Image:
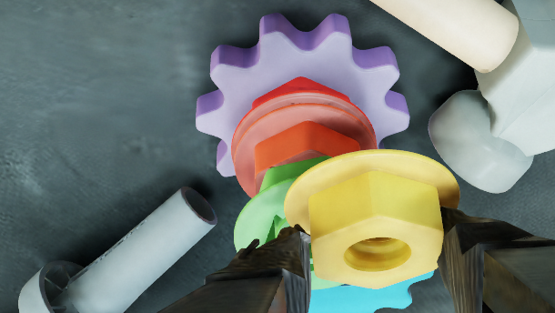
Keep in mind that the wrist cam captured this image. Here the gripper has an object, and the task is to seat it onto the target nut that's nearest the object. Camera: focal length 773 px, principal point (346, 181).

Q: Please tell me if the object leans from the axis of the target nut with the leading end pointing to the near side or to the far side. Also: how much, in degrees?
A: Near side, 12.7°
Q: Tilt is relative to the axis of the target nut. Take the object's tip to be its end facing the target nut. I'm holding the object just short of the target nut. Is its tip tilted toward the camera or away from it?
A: Toward the camera.
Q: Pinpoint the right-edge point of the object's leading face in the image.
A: (459, 192)
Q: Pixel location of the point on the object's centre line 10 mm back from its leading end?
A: (376, 244)
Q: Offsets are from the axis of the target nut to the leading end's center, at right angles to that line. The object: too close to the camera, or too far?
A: Too close
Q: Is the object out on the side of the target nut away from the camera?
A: No
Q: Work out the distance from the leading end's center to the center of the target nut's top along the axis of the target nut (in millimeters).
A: 6.6 mm
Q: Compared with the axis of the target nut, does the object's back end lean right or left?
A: Left
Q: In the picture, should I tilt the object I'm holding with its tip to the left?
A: Yes
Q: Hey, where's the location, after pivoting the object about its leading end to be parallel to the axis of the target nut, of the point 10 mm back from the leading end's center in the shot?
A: (378, 237)
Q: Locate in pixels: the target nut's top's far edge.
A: (323, 291)
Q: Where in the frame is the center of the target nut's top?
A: (314, 239)
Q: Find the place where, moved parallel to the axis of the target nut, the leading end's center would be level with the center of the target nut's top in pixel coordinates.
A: (367, 178)
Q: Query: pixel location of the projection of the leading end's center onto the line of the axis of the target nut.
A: (316, 261)
